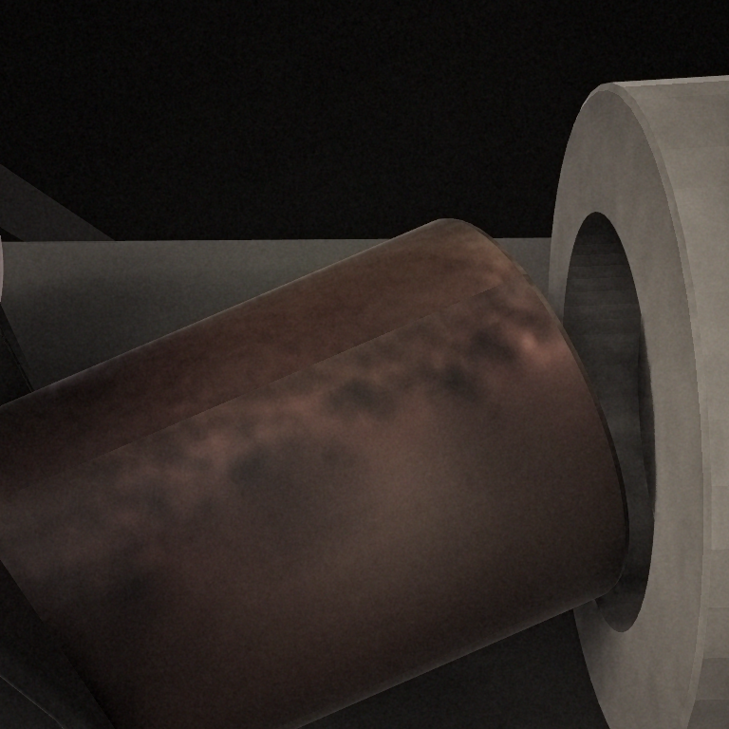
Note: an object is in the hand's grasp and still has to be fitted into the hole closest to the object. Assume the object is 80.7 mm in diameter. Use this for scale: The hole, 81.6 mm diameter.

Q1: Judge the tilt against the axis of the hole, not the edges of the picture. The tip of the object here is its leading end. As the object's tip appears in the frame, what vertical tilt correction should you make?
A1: Tip tilted down

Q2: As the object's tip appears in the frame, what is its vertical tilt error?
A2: Tip tilted up

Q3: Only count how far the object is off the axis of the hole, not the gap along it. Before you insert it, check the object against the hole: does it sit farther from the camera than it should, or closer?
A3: Farther

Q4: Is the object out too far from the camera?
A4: Yes

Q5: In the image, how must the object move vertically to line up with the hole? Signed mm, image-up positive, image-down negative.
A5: -3.2 mm

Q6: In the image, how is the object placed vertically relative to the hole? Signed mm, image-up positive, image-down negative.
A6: +3.2 mm

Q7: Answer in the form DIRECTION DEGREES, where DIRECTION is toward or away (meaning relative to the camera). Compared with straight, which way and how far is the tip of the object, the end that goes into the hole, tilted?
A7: away 15
